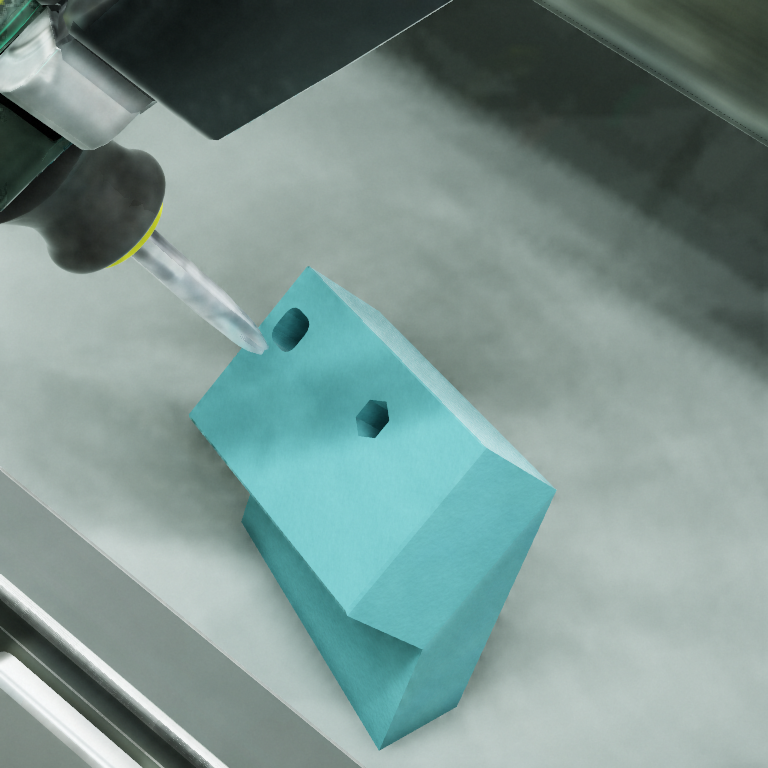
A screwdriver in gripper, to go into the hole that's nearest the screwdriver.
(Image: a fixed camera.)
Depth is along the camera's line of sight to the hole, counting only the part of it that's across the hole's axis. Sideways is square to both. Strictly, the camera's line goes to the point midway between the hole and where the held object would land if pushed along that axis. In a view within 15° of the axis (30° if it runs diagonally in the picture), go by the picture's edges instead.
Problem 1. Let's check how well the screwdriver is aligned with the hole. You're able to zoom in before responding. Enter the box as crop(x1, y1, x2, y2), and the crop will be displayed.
crop(90, 220, 350, 480)
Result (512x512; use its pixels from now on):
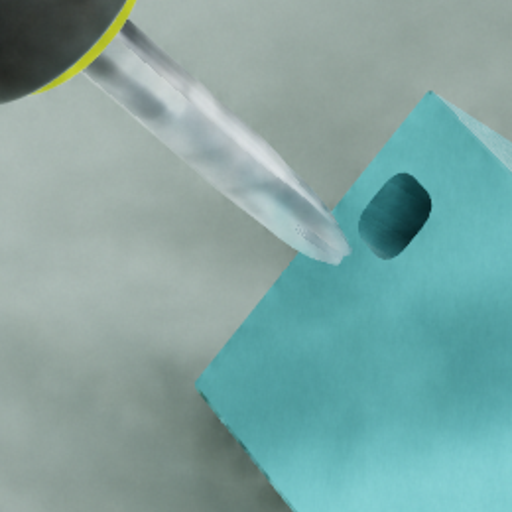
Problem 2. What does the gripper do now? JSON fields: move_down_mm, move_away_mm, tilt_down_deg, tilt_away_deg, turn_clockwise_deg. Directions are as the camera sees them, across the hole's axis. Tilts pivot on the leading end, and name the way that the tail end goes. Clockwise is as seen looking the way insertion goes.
{"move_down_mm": -5.4, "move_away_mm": 3.0, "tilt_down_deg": 9, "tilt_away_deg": -7, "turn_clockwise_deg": 0}
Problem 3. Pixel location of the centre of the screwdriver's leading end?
(341, 252)
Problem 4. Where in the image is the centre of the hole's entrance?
(394, 215)
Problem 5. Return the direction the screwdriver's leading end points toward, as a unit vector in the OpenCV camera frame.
[0.58, 0.54, 0.61]
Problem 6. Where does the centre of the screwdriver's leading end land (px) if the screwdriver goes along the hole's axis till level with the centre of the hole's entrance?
(384, 277)
